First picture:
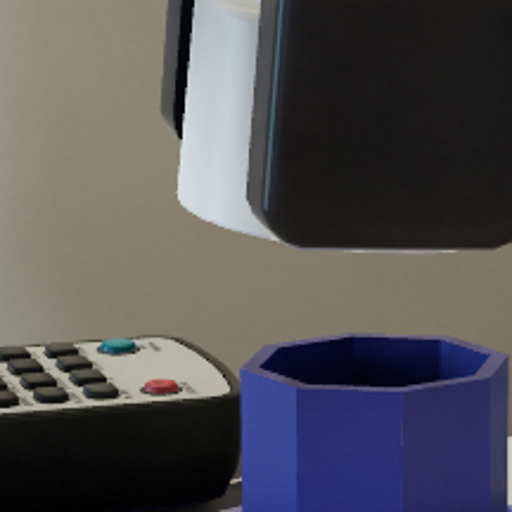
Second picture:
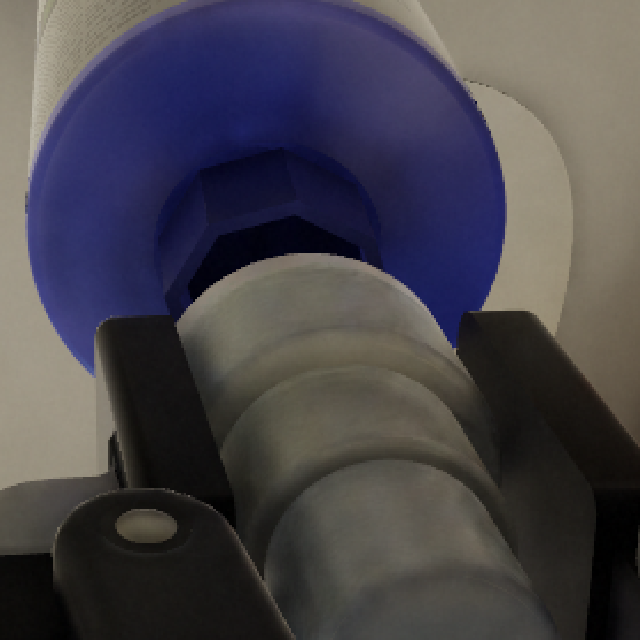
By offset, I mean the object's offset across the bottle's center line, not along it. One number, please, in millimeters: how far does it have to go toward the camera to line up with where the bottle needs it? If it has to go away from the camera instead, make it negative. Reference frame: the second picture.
+2.5 mm

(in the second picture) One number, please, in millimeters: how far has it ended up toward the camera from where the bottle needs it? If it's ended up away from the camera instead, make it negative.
-2.5 mm

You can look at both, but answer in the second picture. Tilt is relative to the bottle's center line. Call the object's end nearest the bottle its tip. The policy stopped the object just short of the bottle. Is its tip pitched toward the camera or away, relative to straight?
Its tip is pitched away from the camera.

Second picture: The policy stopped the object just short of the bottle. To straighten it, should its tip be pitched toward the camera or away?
Its tip should be pitched toward the camera.

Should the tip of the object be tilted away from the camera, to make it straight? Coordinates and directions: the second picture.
No

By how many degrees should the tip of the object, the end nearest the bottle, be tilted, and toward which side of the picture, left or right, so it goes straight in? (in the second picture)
5.2° to the right

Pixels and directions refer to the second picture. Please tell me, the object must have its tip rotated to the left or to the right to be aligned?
To the right.

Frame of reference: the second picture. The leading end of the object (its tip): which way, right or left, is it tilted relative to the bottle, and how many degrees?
Left, 5.2°
